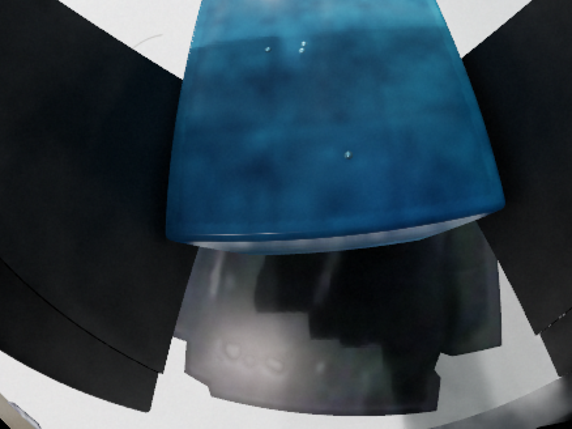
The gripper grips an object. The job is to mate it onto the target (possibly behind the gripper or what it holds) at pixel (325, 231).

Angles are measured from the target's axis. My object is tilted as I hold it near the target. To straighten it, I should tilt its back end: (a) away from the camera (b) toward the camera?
a
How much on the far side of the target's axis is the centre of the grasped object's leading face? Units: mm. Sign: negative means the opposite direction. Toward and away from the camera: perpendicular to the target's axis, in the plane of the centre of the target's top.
18.3
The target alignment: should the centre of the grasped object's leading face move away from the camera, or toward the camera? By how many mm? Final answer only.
toward, 18.3 mm
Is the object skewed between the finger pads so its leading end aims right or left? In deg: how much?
right, 0.5°
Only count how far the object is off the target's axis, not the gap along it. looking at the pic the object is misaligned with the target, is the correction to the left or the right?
to the left
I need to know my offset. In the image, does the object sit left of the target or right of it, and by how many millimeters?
Right of it, 4.2 mm
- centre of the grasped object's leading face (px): (329, 169)
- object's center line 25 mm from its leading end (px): (327, 143)
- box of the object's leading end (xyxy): [251, 93, 421, 255]
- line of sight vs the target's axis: 11.5°
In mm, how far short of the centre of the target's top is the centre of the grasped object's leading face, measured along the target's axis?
Hard to tell from nearly end-on: about 16 to 30 mm. A side view would help.
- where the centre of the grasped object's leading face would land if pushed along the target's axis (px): (330, 188)
